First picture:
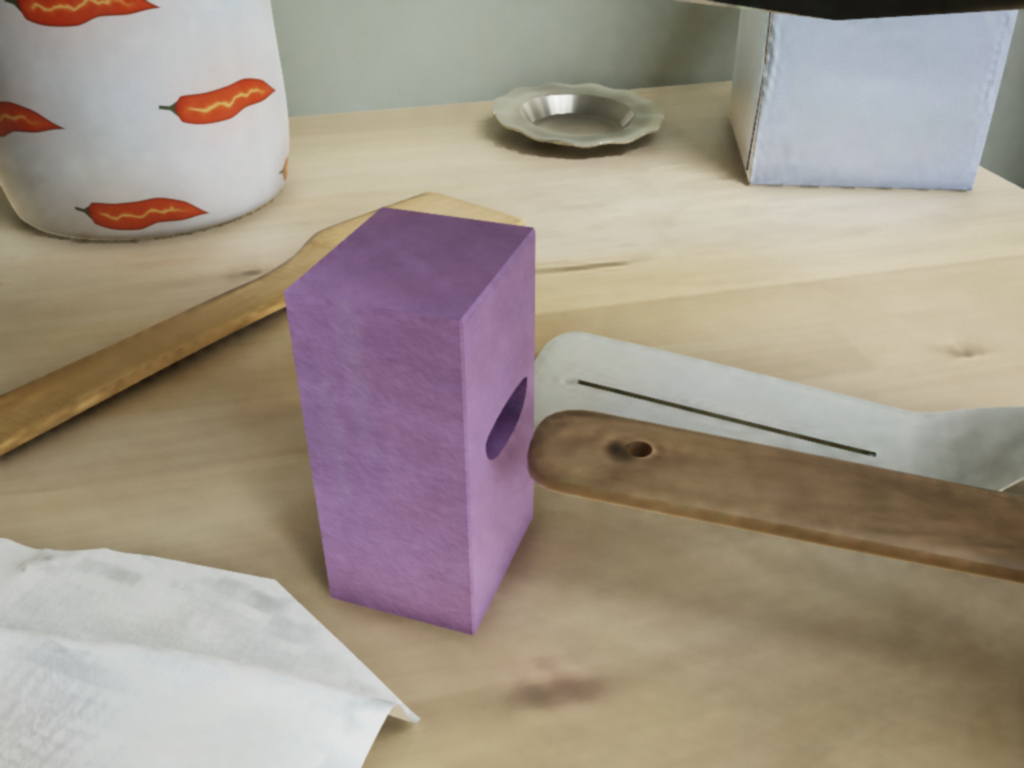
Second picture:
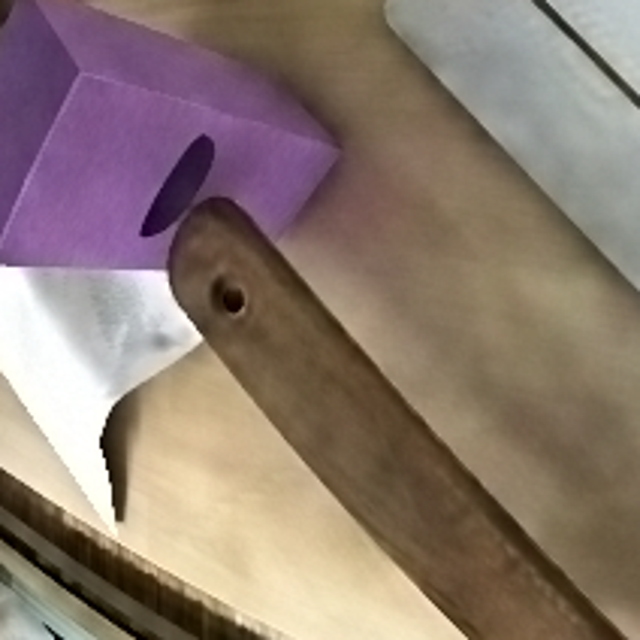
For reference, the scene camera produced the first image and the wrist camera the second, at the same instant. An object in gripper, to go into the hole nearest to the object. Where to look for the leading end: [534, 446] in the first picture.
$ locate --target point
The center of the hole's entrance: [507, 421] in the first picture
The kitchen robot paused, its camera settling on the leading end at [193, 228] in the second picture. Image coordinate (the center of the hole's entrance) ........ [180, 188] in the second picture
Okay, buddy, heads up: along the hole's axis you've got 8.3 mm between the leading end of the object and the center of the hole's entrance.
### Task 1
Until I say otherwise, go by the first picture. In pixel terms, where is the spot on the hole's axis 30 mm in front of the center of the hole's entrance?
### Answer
[631, 446]
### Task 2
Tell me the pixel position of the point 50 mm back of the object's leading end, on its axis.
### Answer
[752, 490]
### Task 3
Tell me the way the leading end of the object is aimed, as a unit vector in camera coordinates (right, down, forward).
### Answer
[-0.95, -0.17, 0.27]
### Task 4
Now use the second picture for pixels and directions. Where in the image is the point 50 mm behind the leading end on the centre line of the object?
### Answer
[320, 386]
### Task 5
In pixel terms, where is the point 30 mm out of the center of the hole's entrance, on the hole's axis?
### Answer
[247, 275]
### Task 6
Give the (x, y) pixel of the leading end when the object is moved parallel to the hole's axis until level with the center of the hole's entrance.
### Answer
[176, 205]
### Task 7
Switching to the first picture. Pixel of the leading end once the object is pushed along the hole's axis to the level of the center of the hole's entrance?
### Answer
[500, 439]
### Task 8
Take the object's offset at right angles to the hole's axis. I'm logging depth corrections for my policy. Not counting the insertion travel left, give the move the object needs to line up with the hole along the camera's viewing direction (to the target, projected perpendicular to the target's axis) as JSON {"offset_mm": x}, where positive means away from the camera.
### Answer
{"offset_mm": 2.6}
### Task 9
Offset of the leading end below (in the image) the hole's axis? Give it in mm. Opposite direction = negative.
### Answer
4.5
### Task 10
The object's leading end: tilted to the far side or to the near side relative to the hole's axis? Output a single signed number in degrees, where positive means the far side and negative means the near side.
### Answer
-0.5
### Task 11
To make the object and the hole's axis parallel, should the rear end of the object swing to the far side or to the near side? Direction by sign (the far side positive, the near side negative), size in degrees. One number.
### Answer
-0.5
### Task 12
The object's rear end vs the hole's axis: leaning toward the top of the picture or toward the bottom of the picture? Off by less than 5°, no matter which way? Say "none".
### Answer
none
